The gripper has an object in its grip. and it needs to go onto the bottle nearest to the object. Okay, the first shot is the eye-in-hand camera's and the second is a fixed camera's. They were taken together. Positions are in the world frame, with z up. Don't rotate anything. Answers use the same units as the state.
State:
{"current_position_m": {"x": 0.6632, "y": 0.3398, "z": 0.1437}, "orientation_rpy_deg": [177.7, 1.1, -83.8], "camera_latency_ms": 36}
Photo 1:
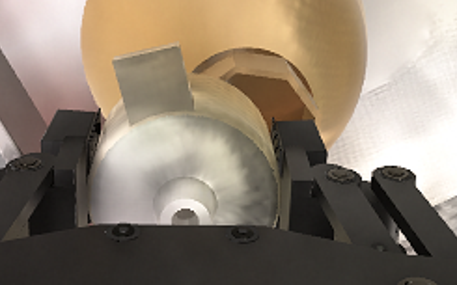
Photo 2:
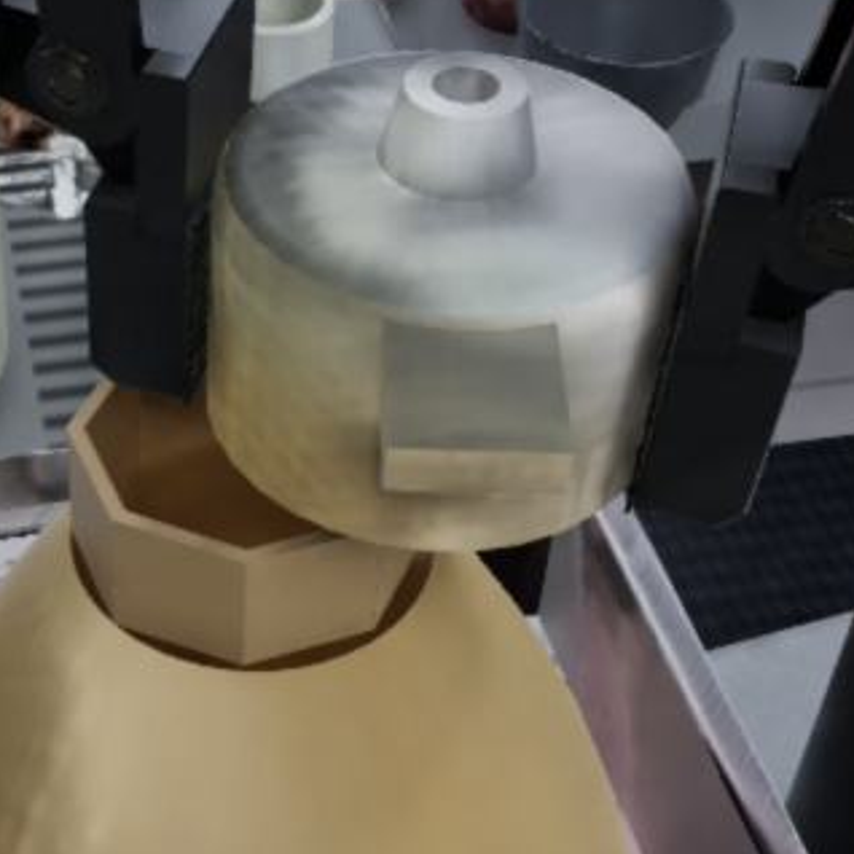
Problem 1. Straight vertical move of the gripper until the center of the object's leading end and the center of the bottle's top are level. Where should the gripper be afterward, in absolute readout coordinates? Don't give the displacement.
{"x": 0.6632, "y": 0.3398, "z": 0.1396}
